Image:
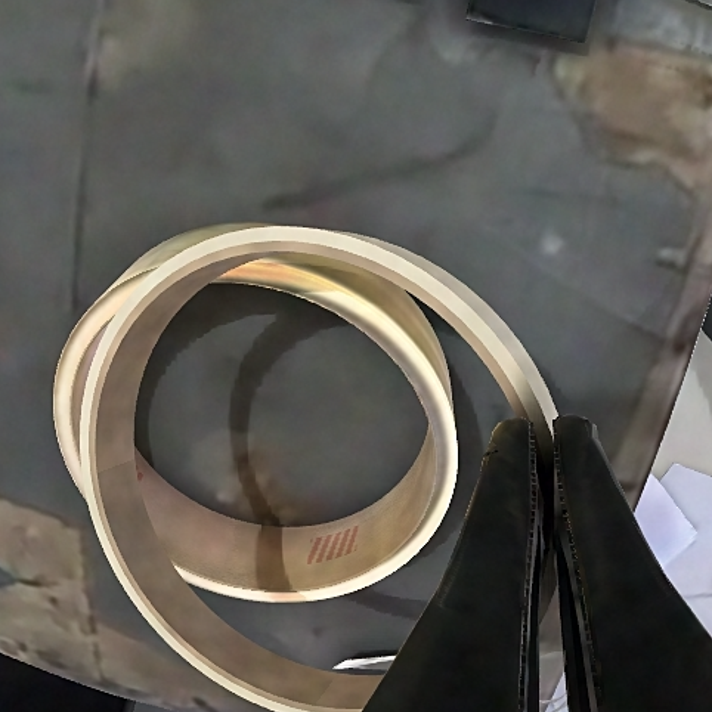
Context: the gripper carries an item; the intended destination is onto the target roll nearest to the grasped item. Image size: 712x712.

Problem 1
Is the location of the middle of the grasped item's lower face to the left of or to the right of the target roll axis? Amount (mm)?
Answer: 14.3 mm right
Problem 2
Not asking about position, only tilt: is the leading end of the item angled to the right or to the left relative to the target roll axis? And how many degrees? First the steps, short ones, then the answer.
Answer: Leading end at [317, 480]
10 mm back along its center line: [293, 497]
If it were straight, that would be at [311, 516]
The difference has a component of 22.3 px to the left
At about 6.23 px/mm, that's 22.3 / 6.23 = 3.6 mm
Its tail end leans asin(3.6 / 10) = 21° that way, so its leading end points to the right
Final answer: 21 deg right
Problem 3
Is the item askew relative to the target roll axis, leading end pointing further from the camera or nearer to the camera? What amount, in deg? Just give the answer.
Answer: 14 deg further
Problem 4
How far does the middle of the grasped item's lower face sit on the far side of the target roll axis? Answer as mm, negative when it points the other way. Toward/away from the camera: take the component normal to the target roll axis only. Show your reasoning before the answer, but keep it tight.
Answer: Leading end at [317, 480], target roll at [245, 458]
Gap along the axis ≈ 25.3 mm
Pushed straight on, it lands at [330, 406]
Its miss has a component of 74.2 px nearer to the camera
Scale that way ≈ 3.89 px/mm
Offset = 74.2 / 3.89 = 19.1 mm
Final answer: -19.1
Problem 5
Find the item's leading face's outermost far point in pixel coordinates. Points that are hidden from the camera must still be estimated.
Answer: [252, 658]
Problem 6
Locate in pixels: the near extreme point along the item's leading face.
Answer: [406, 249]
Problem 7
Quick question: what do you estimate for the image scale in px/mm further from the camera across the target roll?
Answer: 3.6
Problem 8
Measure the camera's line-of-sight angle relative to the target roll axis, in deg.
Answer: 37
